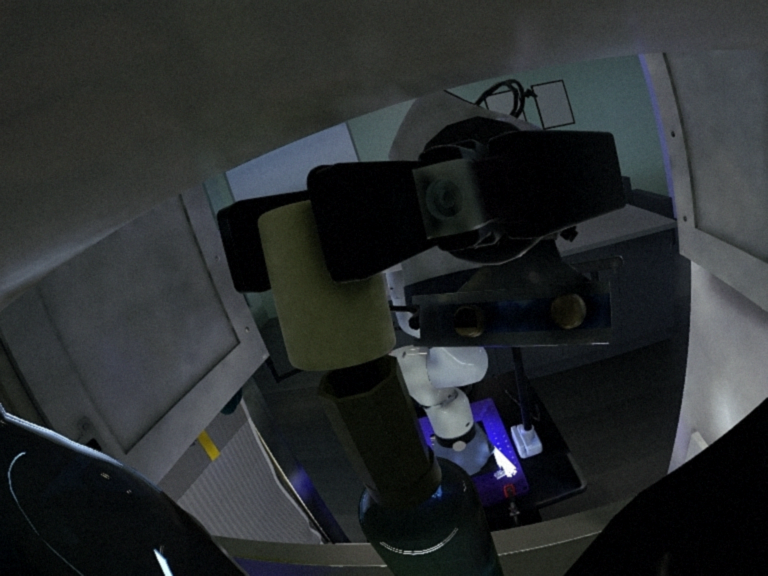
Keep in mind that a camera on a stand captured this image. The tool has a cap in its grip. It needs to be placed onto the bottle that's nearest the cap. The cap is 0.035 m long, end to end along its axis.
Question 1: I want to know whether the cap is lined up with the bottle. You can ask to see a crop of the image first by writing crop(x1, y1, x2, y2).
crop(250, 220, 480, 450)
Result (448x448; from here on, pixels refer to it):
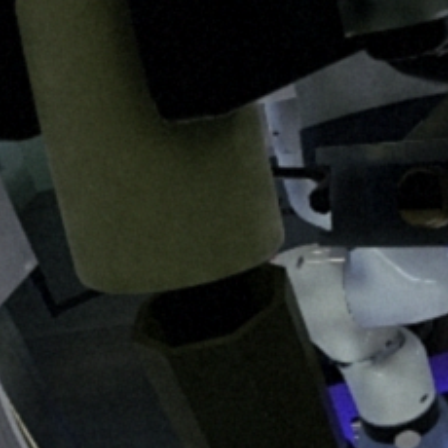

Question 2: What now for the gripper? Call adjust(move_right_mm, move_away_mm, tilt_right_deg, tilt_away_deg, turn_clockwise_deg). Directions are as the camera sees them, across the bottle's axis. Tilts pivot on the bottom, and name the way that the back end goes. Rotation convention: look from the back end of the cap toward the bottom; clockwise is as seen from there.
adjust(1.1, -1.6, -10, -10, 0)
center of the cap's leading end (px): (182, 262)
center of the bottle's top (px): (208, 301)
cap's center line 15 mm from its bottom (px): (158, 139)
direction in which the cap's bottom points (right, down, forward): [0.17, 0.98, 0.10]
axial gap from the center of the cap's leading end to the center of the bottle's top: 5 mm
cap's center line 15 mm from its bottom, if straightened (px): (138, 149)
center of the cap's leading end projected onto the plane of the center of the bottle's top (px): (197, 299)
